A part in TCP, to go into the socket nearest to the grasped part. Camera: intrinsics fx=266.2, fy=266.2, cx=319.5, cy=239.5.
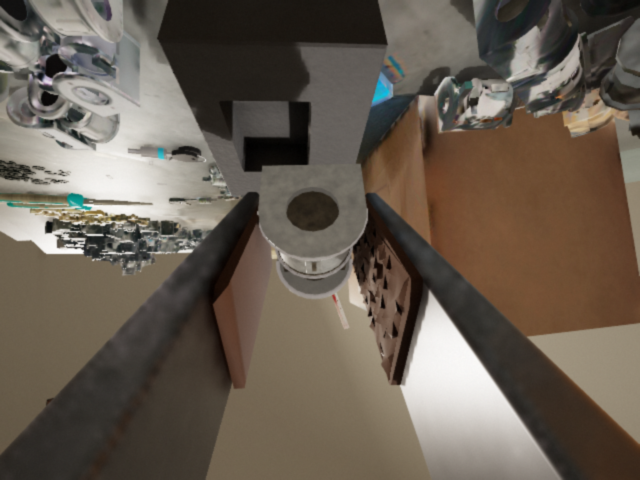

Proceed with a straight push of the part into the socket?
Not yet. Tilt the part's rear end 5° away from the viewer, pivoting on its leading end. Twist it 3° clockwise, as seen from its rear end. Move the part 1.55 cm to the left and 1.02 cm away from the viewer. Then guide it straight in.
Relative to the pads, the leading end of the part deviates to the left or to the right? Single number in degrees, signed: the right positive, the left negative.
0
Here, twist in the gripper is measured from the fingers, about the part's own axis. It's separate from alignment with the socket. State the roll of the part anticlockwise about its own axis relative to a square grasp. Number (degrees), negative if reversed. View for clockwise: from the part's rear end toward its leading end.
2
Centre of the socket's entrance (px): [271, 142]
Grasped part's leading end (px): [312, 202]
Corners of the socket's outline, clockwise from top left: [218, 100], [311, 101], [309, 171], [242, 171]
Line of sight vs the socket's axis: 48°
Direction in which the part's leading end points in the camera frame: [-0.03, -0.88, 0.47]
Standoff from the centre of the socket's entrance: 3.56 cm
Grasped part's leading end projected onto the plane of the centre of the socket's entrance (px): [309, 125]
